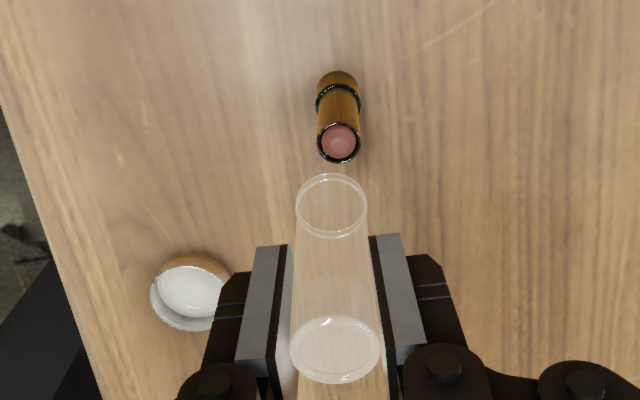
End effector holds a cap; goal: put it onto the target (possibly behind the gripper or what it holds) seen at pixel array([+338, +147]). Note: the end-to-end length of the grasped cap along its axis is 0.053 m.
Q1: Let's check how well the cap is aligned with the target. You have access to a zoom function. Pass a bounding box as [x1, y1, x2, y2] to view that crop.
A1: [200, 70, 410, 280]
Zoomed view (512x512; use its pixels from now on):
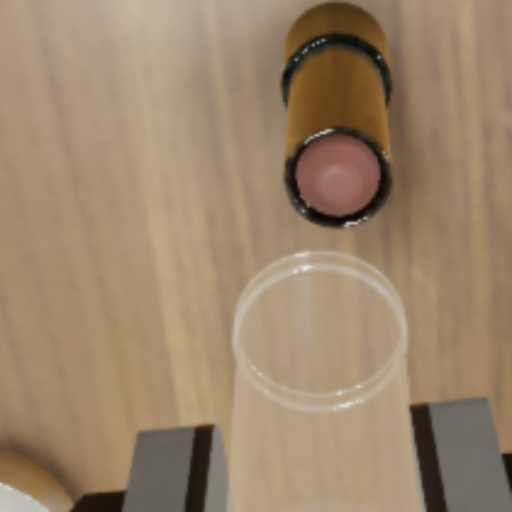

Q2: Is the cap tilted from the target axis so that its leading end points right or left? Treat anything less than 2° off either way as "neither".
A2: neither

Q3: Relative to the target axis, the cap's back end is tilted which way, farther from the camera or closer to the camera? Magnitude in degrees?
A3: Farther, 5°

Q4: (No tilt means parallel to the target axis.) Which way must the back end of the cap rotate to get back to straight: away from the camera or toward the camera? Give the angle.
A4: Toward the camera, 5°

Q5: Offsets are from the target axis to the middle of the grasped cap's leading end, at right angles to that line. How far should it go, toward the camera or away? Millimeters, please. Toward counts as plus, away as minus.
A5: -4.3 mm

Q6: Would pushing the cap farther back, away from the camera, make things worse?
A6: No

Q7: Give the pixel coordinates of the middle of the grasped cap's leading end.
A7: [319, 324]

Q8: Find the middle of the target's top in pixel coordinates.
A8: [338, 187]

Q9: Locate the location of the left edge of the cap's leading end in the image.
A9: [234, 326]

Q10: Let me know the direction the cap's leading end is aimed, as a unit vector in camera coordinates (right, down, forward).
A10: [0.00, -0.52, 0.85]

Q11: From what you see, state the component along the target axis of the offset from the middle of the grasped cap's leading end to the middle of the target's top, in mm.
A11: 48.6 mm

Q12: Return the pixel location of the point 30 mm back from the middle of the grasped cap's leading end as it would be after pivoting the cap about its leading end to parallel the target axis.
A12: [318, 481]

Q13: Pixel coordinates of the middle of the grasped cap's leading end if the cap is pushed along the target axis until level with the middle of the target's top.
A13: [321, 158]
